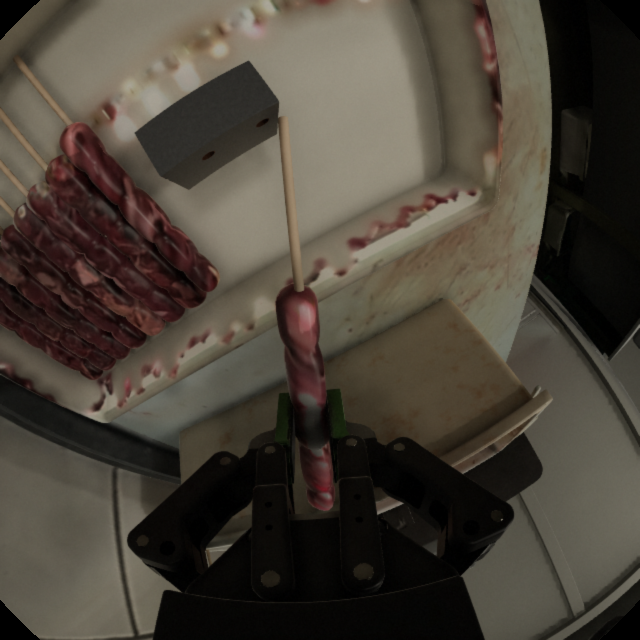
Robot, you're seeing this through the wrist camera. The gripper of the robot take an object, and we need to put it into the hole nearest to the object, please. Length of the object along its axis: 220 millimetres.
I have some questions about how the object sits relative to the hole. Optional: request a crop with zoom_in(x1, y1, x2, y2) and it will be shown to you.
zoom_in(230, 70, 340, 180)
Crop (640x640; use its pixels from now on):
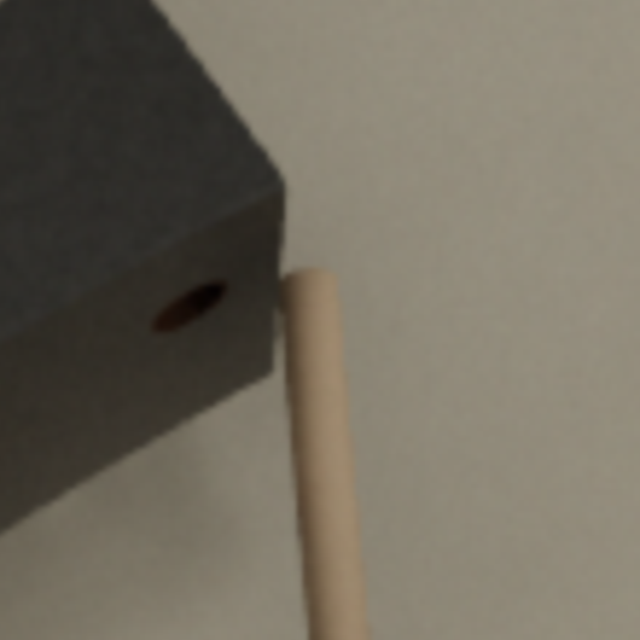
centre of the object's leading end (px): [307, 276]
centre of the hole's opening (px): [190, 307]
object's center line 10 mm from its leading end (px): [318, 405]
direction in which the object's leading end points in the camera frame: [-0.08, -0.94, -0.33]
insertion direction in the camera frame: [-0.52, -0.79, -0.32]
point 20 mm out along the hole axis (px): [339, 530]
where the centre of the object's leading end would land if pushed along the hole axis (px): [289, 249]
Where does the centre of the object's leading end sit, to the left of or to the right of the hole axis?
right
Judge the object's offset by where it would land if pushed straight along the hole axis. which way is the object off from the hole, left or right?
right
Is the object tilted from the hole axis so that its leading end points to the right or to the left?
right
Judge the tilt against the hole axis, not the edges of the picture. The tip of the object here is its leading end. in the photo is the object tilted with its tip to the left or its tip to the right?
right
